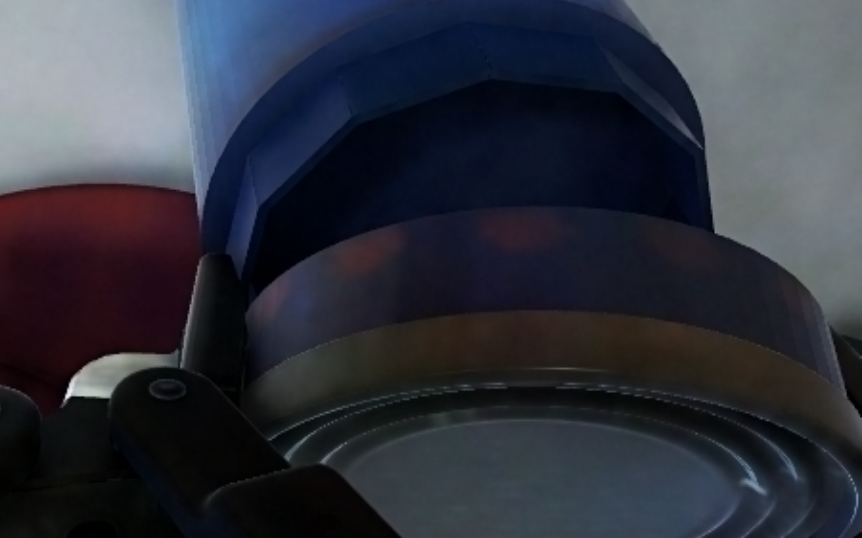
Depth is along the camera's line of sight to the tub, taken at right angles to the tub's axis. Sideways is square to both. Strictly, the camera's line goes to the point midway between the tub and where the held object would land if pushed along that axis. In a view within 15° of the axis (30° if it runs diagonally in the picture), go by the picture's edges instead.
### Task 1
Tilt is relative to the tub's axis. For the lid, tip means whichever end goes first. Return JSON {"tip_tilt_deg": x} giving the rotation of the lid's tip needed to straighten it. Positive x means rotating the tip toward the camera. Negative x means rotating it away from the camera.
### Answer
{"tip_tilt_deg": -9.5}
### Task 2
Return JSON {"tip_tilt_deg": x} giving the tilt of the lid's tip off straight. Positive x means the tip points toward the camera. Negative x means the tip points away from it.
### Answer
{"tip_tilt_deg": 9.5}
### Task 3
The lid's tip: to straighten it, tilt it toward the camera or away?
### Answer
Away, by 9.5°.
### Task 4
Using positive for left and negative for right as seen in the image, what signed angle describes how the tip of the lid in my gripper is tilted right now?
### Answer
-16.0°
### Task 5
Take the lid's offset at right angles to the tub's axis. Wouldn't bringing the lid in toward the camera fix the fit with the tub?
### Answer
Yes
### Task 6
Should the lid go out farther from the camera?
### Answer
No
